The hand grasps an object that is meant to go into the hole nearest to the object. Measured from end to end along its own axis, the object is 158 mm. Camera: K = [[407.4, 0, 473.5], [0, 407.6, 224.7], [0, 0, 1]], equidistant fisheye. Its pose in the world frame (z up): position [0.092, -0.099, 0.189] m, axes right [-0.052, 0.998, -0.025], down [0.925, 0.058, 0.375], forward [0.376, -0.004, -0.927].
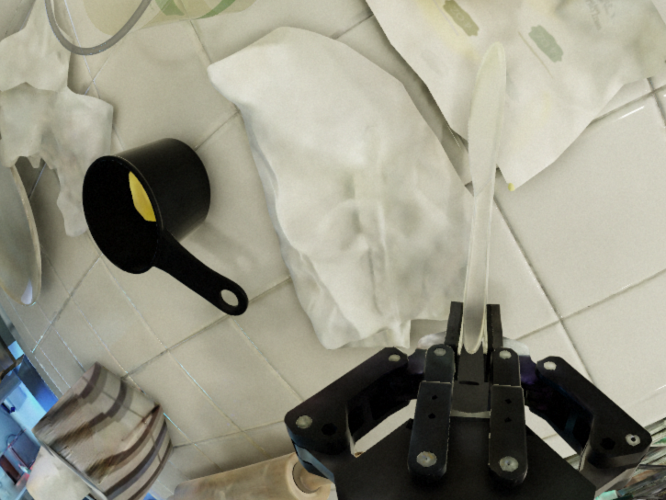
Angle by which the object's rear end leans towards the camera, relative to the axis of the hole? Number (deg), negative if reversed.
-1
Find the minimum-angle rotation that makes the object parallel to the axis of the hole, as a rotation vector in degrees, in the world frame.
[0, 1, 1]
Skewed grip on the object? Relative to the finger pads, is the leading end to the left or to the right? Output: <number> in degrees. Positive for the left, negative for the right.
1
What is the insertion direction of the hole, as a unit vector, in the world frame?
[1.00, 0.00, 0.00]
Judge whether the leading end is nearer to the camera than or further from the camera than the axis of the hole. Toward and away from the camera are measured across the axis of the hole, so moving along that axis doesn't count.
further
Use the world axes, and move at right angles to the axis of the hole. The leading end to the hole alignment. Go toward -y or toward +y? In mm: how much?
0.0 mm
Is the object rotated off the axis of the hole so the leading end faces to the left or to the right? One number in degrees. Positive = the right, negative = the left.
-1
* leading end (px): (470, 353)
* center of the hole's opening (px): (468, 382)
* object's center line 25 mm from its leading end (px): (473, 315)
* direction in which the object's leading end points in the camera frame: [-0.07, 0.93, 0.35]
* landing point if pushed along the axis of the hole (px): (469, 378)
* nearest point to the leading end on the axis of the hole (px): (470, 357)
